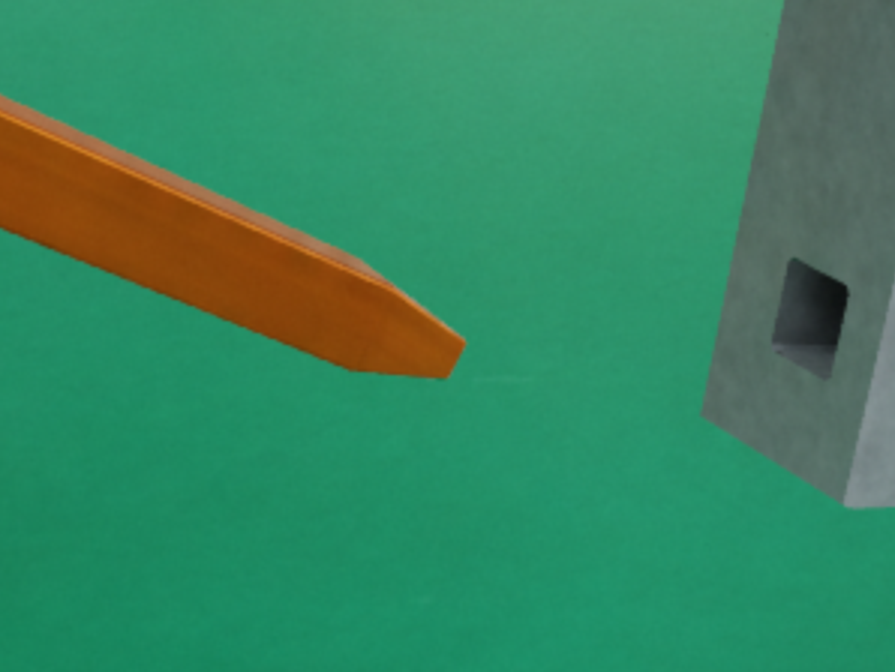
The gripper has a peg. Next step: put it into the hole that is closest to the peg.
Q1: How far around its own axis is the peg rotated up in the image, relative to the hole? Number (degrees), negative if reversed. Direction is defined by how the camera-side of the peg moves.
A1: -1

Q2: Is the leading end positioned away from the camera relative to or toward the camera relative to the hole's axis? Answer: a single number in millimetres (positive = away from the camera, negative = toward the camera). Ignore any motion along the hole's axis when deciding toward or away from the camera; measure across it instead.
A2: 8.1

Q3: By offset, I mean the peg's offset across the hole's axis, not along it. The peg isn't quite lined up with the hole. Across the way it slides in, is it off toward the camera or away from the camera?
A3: away

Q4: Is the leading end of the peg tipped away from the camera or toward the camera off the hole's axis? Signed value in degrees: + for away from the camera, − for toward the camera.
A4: 4

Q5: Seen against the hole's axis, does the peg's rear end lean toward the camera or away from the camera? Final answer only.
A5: toward

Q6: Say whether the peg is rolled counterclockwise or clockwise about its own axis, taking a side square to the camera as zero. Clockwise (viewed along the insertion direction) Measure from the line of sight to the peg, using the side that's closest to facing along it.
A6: clockwise

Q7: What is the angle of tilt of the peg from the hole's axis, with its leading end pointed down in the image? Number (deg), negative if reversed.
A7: 20

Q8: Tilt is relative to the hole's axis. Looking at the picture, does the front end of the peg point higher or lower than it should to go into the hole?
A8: lower

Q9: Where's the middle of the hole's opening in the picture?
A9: (809, 318)

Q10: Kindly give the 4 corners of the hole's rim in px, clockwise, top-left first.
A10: (789, 255), (850, 287), (829, 383), (769, 349)

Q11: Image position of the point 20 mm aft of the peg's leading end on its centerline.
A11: (93, 201)

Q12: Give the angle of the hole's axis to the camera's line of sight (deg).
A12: 51°

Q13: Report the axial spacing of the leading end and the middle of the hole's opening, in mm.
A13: 18.1 mm

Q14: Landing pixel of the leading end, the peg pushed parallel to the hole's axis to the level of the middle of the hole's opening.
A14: (723, 362)

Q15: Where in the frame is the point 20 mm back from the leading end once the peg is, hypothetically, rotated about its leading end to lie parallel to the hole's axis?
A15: (62, 344)

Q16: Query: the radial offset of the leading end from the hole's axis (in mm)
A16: 8.5 mm
